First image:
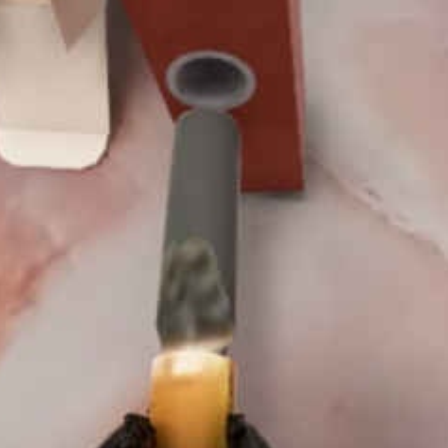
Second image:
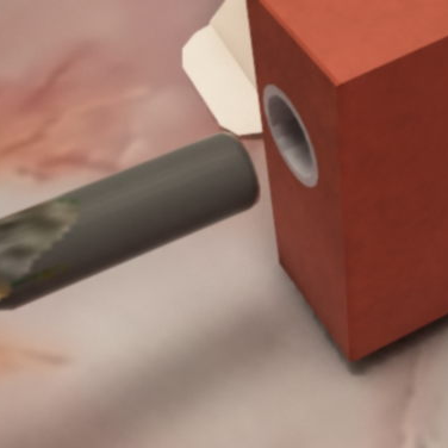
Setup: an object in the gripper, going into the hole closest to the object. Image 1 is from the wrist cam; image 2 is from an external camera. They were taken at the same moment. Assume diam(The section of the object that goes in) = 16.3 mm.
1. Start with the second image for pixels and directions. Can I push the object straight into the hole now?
Not yet. Tilt the object's tail end 2° toward the bottom of the picture and 7° away from the viewer, pivoting on its leading end. Shift the object 1.7 mm toward the top of the picture and 3.2 mm toward the viewer. Then guide it straight in.
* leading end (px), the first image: (207, 130)
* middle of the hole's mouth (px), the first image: (210, 82)
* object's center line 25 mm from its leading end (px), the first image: (201, 217)
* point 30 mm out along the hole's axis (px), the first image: (201, 192)
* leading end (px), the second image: (240, 168)
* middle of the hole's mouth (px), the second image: (289, 136)
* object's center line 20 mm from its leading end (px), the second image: (149, 205)
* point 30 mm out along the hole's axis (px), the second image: (152, 198)
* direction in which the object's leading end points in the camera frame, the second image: [0.87, -0.38, 0.32]
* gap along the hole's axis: 11.1 mm
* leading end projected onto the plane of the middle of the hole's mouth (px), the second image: (289, 146)
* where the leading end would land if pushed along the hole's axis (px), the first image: (210, 92)
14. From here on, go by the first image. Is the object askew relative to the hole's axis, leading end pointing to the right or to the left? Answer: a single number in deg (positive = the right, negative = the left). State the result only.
-1
